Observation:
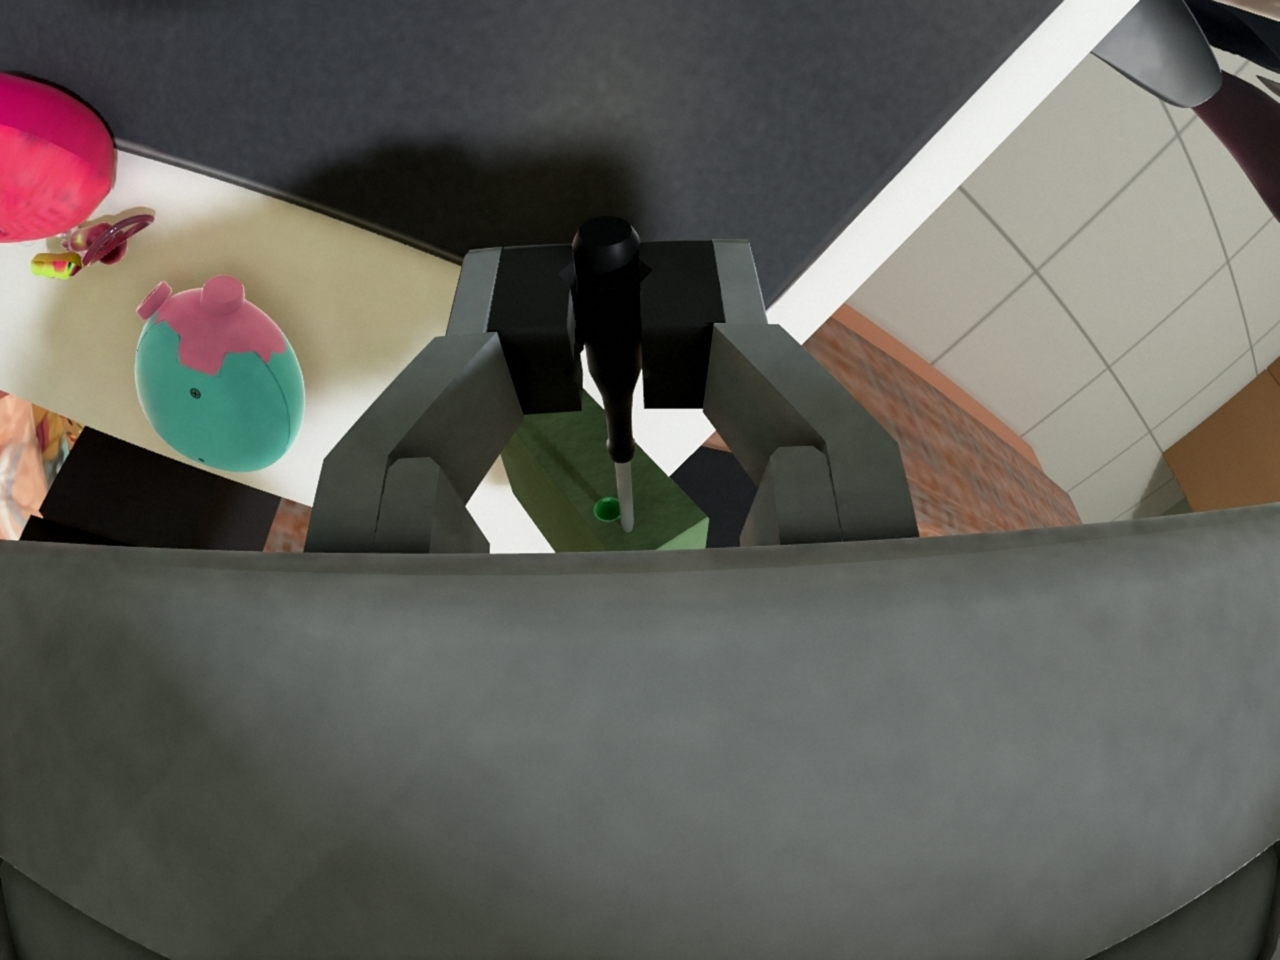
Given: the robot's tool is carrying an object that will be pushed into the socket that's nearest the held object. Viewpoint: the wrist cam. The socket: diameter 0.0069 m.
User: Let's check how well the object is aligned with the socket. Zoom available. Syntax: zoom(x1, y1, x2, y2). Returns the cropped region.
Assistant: zoom(570, 430, 730, 590)
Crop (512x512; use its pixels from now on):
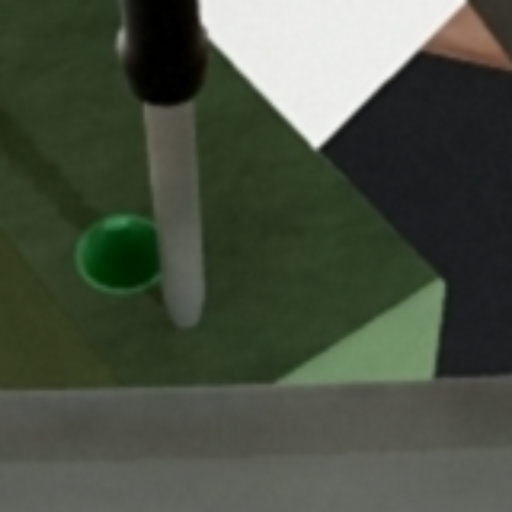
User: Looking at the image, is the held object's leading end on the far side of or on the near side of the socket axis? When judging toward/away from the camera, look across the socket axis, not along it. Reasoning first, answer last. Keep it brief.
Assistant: Leading end at [186, 322], socket at [123, 253]
Gap along the axis ≈ 0.1 mm
Pushed straight in, it lands at [186, 323]
Its miss has a component of 75.4 px to the near side
Scale that way ≈ 10.53 px/mm
Offset = 75.4 / 10.53 = 7.2 mm
=> near side
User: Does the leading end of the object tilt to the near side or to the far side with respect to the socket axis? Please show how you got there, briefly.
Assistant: Leading end at [186, 322]
30 mm back along its center line: [169, 122]
If it were straight, that would be at [167, 71]
The difference has a component of 48.1 px to the near side
At about 11.96 px/mm, that's 48.1 / 11.96 = 4.0 mm
Its back end leans asin(4.0 / 30) = 8° that way, so its leading end points to the far side
=> far side
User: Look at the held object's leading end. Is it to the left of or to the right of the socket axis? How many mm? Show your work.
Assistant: Leading end at [186, 322], socket at [123, 253]
Gap along the axis ≈ 0.1 mm
Pushed straight in, it lands at [186, 323]
Its miss has a component of 55.6 px right
Scale that way ≈ 12.72 px/mm
Offset = 55.6 / 12.72 = 4.4 mm
=> right, 4.4 mm
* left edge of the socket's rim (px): [80, 257]
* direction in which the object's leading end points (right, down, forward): [0.02, 0.50, 0.86]
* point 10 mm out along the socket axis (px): [114, 177]
